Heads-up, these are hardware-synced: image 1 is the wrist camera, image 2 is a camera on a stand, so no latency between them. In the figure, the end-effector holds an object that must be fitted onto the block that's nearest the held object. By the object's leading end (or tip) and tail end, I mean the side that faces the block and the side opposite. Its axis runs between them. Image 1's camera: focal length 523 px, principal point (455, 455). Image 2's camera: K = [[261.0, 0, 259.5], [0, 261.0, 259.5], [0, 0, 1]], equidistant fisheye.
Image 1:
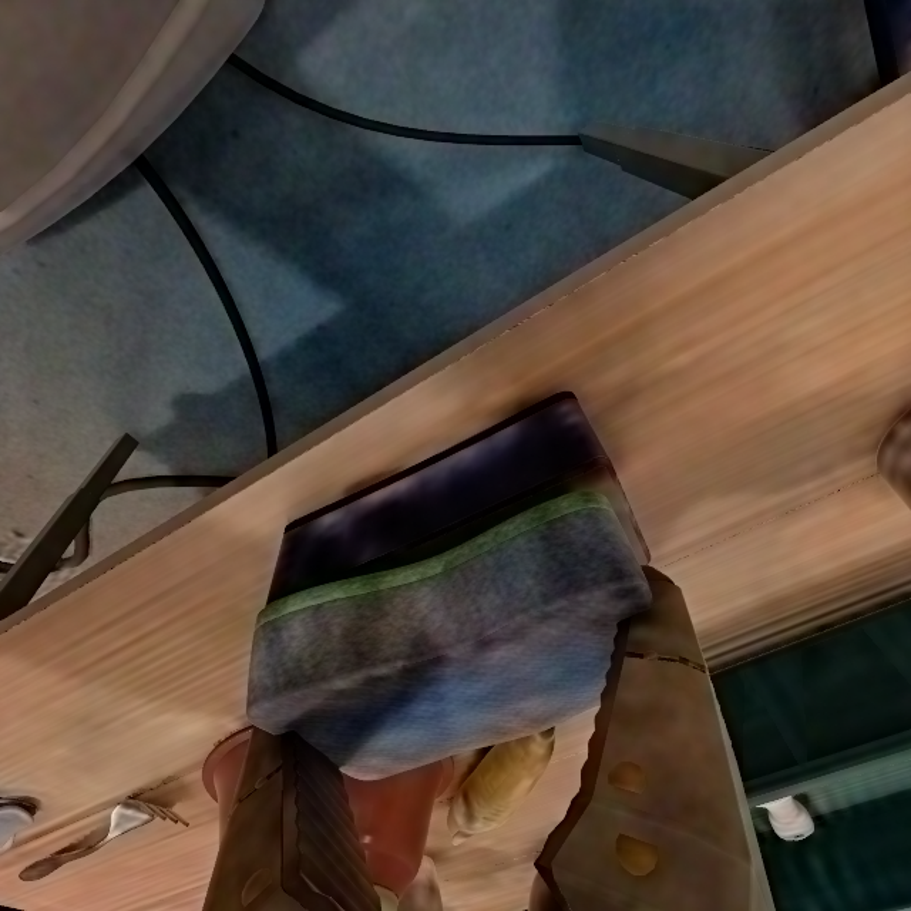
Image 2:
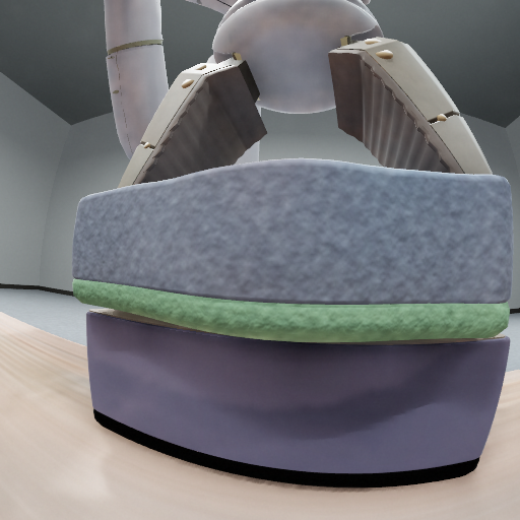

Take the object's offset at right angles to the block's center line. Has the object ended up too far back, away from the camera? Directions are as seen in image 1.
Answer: Yes
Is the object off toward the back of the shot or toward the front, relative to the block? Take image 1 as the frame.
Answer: Toward the back
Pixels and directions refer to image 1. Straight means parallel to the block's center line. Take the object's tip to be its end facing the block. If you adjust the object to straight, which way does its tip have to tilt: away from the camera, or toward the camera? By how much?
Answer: Away from the camera, 6 degrees
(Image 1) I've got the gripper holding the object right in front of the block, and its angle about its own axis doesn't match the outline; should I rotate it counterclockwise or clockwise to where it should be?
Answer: Rotate it 6° counterclockwise.
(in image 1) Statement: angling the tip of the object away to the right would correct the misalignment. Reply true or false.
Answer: true
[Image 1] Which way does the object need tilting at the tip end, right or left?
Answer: Right
